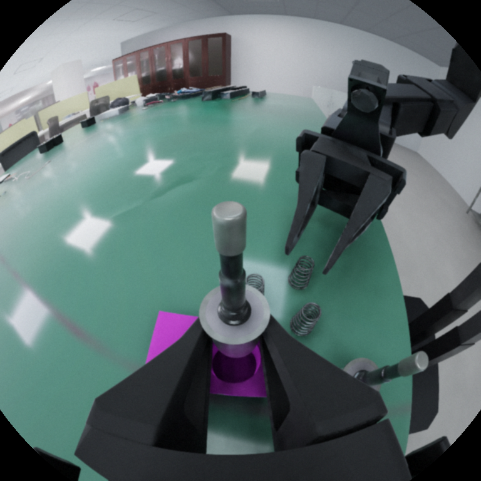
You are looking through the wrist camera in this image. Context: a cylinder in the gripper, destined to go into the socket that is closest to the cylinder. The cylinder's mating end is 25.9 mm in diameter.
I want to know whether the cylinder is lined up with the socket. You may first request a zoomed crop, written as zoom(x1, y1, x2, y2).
zoom(90, 190, 360, 460)
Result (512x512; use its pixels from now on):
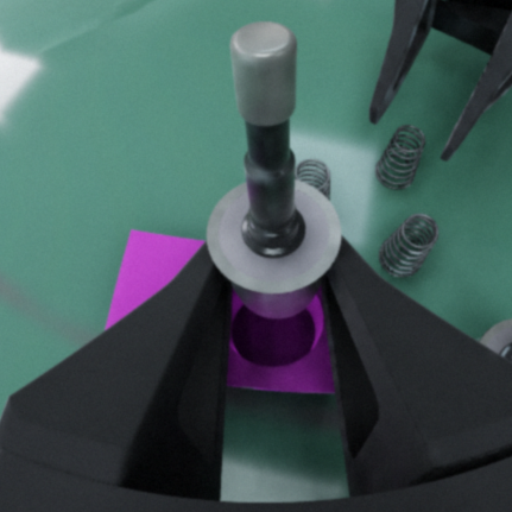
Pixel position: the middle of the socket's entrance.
(272, 318)
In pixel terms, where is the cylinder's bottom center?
(276, 280)
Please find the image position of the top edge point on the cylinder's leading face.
(277, 245)
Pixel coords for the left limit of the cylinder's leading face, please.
(235, 279)
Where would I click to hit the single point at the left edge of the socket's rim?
(221, 316)
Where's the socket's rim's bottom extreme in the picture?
(271, 366)
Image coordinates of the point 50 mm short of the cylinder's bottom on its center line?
(270, 187)
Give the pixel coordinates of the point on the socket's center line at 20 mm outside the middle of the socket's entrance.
(271, 303)
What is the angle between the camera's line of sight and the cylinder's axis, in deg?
21°
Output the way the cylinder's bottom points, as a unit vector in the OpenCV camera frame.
[0.01, 0.75, 0.67]
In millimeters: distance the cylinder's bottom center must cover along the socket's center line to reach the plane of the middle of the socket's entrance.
Can't tell exactly from nearly end-on: about 0 to 8 mm. A look from the side would settle it.
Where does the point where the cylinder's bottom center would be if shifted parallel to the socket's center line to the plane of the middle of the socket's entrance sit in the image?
(276, 282)
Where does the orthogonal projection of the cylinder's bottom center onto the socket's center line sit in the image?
(272, 316)
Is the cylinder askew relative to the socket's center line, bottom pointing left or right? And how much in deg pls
Right, 1°
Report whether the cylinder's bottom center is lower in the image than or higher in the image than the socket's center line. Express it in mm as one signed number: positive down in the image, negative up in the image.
-11
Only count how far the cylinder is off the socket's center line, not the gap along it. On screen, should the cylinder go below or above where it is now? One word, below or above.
below
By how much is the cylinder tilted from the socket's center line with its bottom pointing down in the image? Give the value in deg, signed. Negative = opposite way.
+5
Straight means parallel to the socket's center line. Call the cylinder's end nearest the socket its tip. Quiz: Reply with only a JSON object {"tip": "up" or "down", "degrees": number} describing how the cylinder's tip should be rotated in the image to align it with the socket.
{"tip": "up", "degrees": 5}
